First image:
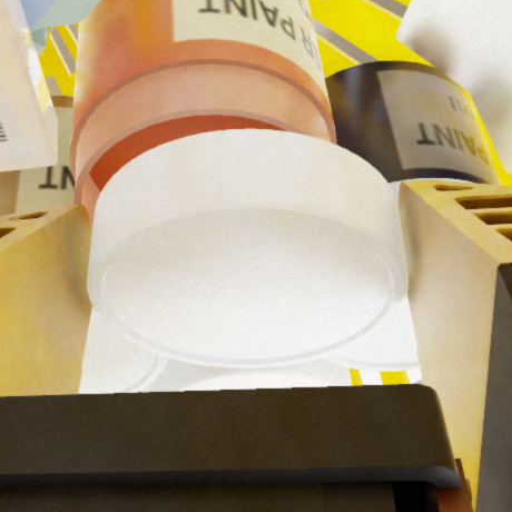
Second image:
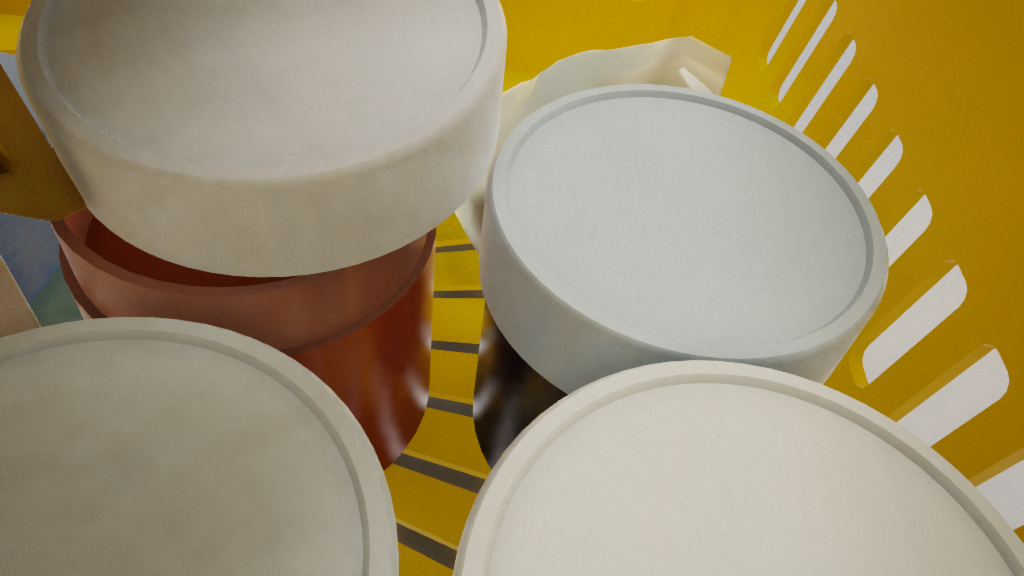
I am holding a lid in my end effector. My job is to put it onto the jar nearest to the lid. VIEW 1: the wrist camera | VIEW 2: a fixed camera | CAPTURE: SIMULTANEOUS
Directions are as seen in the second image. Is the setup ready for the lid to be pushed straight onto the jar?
No. Swing the lid's tail end 2° right and 4° farther from the camera, pivoting on its leading end. Move the lid 6.5 mm left and 1.6 mm closer to the camera. Then guide it straight on.
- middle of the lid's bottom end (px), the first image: x=245, y=227
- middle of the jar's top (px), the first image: x=207, y=204
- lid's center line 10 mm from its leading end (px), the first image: x=246, y=274
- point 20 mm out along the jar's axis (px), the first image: x=212, y=295
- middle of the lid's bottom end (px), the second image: x=290, y=112
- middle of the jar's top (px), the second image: x=245, y=156
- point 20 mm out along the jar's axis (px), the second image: x=219, y=18
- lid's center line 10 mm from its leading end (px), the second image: x=279, y=48
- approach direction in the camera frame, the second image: [-0.10, 0.66, 0.75]
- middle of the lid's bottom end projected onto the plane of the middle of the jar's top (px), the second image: x=294, y=144
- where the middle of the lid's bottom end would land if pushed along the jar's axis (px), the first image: x=243, y=205
